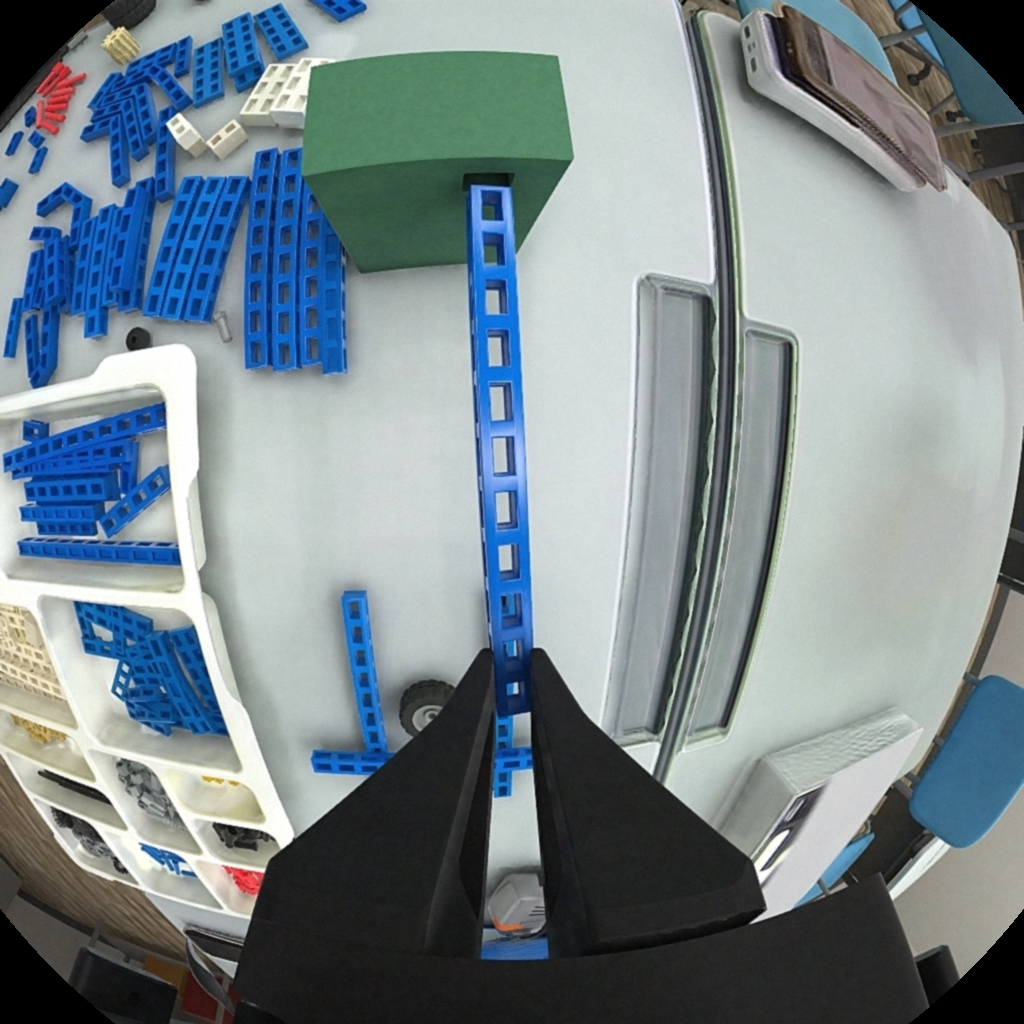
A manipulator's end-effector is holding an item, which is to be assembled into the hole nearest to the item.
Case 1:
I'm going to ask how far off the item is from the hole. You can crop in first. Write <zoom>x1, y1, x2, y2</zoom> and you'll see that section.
<zoom>380, 130, 560, 310</zoom>
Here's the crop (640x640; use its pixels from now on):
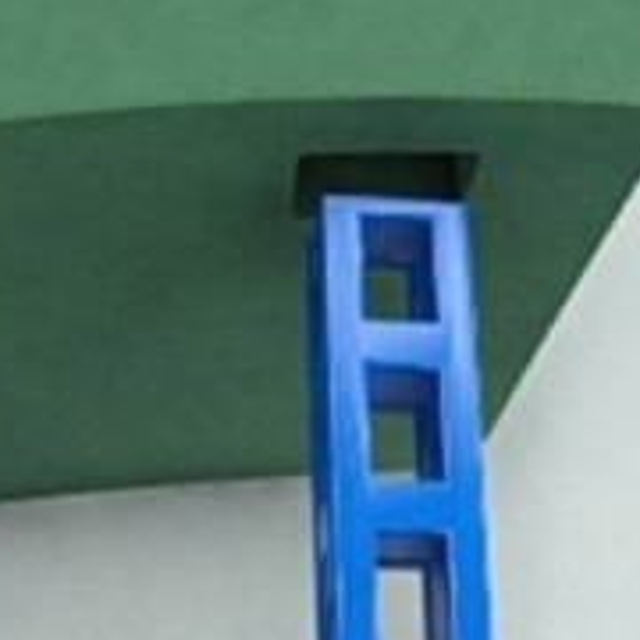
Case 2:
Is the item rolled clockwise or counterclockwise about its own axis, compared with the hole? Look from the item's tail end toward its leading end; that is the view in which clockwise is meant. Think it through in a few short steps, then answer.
Across its leading end, its midline runs from [311, 220] to [456, 228]
Matched to the hole, that would run from [310, 223] to [457, 225]
So it's rolled about 4° clockwise
Answer: Clockwise
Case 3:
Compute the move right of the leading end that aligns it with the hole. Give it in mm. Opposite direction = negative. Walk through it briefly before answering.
Leading end at [384, 223], hole at [382, 185]
Gap along the axis ≈ 3.9 mm
Pushed straight in, it lands at [380, 176]
Its miss has a component of 1.0 px left
Scale that way ≈ 14.87 px/mm
Offset = 1.0 / 14.87 = 0.1 mm
Answer: +0.1
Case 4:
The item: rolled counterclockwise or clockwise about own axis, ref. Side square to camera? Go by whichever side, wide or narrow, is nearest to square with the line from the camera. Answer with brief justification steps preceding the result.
Across its leading end, its midline runs from [311, 220] to [456, 228]
Square to the camera, that would run from [310, 227] to [458, 220]
So it's rolled about 12° clockwise
Answer: Clockwise
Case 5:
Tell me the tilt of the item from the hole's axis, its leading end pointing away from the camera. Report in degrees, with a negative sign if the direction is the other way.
+5
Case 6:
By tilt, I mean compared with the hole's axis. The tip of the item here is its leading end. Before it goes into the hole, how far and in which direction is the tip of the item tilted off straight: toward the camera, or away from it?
5° away from the camera
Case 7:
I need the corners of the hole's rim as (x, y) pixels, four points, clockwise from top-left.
[298, 154], [482, 152], [458, 215], [288, 218]
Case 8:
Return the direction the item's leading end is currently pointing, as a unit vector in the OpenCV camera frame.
[-0.05, -0.98, -0.17]
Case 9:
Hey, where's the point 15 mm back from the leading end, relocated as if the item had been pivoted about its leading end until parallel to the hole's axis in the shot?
[399, 419]
